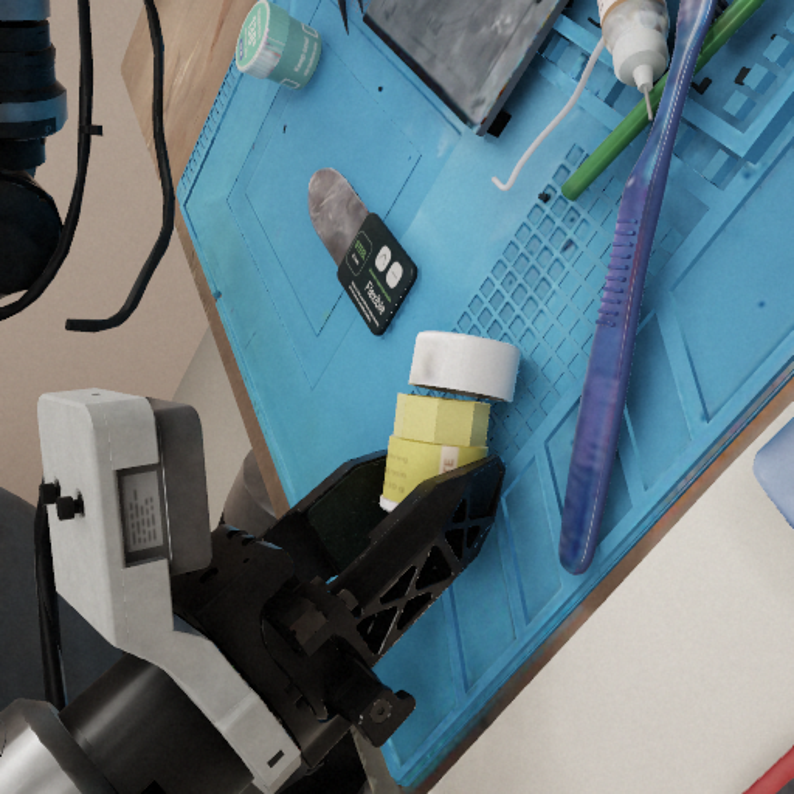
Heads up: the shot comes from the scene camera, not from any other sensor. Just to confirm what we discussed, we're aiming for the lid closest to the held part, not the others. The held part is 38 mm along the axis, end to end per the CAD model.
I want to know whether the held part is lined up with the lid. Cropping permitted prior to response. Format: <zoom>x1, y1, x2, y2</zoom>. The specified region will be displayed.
<zoom>360, 310, 560, 510</zoom>
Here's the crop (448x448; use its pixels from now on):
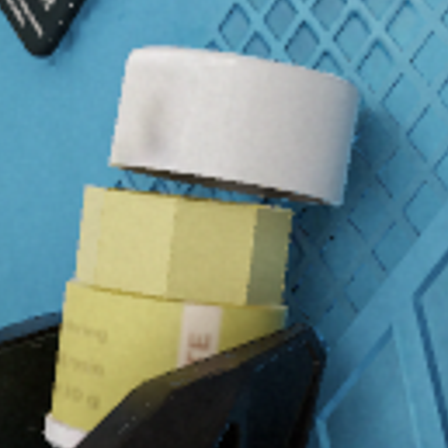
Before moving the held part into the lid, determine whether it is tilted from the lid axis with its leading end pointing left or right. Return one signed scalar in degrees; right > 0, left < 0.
-3
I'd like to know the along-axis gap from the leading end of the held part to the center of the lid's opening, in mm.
2.8 mm
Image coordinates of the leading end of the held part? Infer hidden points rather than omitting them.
x=188, y=197
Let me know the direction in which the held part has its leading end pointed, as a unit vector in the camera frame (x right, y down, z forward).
[0.12, -0.99, -0.03]
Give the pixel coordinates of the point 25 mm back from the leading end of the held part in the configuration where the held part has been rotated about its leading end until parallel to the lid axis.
x=159, y=365
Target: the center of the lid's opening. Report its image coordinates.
x=225, y=185
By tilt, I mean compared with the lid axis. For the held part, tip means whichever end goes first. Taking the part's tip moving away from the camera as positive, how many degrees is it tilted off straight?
-4°
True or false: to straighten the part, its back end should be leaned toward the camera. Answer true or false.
true
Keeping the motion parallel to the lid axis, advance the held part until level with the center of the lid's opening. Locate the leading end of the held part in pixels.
x=191, y=179
